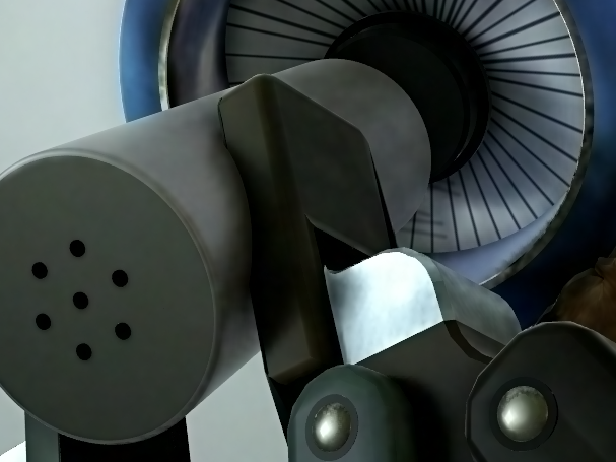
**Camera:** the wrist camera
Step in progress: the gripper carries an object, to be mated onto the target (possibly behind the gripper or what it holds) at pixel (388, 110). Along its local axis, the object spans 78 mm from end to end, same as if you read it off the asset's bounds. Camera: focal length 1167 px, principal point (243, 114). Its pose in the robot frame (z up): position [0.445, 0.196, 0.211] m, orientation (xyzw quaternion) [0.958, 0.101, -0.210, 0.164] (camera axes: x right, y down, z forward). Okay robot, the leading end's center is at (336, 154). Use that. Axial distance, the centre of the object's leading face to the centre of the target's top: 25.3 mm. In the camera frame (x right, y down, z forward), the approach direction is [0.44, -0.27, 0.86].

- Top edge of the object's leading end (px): (343, 59)
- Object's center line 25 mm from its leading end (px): (278, 188)
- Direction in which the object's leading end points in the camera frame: [0.41, -0.16, 0.90]
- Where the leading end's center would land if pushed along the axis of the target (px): (388, 112)
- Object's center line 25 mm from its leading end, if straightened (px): (272, 207)
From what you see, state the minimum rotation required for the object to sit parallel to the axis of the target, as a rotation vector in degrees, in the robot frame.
[7, -1, 0]
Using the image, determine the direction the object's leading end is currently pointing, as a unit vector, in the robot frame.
[-0.01, -0.12, -0.99]
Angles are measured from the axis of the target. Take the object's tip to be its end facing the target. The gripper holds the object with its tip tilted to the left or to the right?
The tip is tilted to the left.
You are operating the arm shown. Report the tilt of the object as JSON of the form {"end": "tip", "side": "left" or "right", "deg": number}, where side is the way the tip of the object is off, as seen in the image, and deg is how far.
{"end": "tip", "side": "left", "deg": 2}
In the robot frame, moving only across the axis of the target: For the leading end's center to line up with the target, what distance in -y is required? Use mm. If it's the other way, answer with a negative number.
-0.5
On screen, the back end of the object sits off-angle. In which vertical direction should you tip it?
Down
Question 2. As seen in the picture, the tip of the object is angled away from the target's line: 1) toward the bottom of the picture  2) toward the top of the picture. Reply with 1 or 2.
1
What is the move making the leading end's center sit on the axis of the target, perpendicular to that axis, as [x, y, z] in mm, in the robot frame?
[0.0, 0.5, 0.0]
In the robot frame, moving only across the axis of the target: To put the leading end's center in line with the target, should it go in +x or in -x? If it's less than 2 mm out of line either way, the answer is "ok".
ok
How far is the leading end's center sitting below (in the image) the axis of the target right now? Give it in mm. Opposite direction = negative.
0.5
